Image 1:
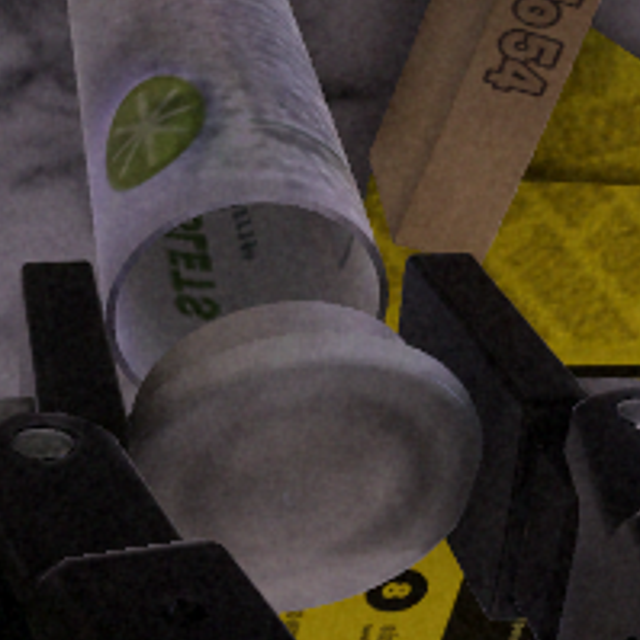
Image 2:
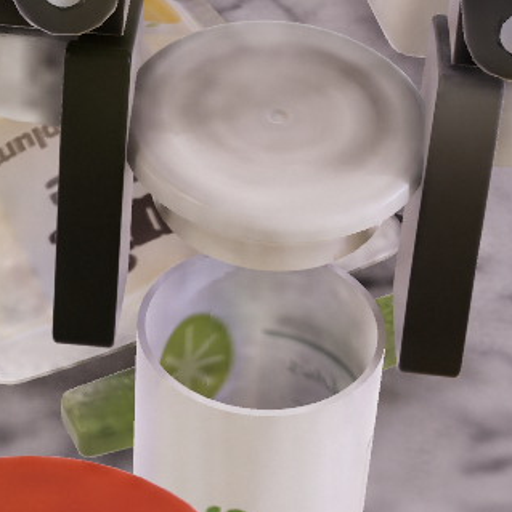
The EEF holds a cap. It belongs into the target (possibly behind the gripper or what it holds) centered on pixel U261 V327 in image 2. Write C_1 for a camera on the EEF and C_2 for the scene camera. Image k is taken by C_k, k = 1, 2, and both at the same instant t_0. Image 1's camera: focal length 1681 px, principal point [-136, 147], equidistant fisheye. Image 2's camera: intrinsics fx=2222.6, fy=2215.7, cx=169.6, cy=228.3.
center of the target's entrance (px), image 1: [248, 312]
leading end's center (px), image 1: [276, 410]
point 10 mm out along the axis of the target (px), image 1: [261, 375]
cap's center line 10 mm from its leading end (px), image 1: [294, 490]
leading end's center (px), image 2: [269, 186]
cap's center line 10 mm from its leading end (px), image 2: [276, 121]
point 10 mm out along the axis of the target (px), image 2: [265, 265]
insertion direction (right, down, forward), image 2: [-0.03, 0.76, 0.65]
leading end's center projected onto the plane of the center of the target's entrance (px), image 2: [260, 308]
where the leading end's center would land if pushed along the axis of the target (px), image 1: [248, 286]
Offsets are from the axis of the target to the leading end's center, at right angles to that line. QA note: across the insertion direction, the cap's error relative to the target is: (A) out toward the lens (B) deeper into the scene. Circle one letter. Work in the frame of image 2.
B
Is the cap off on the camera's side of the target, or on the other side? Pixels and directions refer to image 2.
the other side
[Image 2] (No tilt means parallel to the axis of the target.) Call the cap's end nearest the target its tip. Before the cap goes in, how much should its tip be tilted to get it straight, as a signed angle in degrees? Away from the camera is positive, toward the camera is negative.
-4°
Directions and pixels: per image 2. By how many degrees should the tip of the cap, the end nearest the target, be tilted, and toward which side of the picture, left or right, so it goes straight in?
2° to the right
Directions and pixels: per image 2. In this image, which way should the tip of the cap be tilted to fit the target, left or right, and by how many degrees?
Right, 2 degrees
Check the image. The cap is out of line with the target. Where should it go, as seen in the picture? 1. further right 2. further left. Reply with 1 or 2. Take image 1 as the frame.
2
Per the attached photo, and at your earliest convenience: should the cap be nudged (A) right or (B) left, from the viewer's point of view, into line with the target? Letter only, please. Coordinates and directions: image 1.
B
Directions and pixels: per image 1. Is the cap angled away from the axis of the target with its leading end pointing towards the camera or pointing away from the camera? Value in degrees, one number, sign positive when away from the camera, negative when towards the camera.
-4
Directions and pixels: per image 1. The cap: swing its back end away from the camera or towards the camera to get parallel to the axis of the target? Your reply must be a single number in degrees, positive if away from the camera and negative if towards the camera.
-4
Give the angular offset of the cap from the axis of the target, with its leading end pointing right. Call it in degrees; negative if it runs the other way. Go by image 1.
-1
